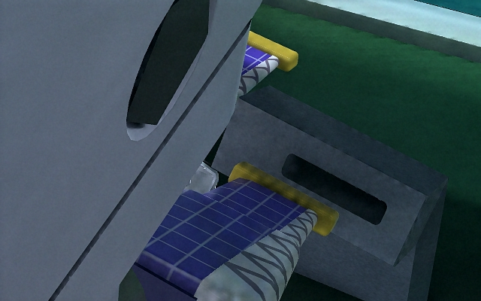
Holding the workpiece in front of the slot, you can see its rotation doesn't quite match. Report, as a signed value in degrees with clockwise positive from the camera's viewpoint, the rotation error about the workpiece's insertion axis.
+2 degrees
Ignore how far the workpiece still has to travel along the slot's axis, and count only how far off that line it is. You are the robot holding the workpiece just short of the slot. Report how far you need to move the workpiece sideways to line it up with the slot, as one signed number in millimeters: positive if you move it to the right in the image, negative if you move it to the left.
+12 mm
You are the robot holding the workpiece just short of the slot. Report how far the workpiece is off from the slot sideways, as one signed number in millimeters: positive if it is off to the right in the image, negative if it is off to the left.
-12 mm
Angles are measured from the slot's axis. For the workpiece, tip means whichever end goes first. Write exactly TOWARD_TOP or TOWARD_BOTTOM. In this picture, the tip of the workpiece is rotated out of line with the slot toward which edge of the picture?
TOWARD_BOTTOM
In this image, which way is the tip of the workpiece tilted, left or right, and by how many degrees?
Left, 7 degrees
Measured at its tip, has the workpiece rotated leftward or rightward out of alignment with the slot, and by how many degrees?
Leftward, 7°
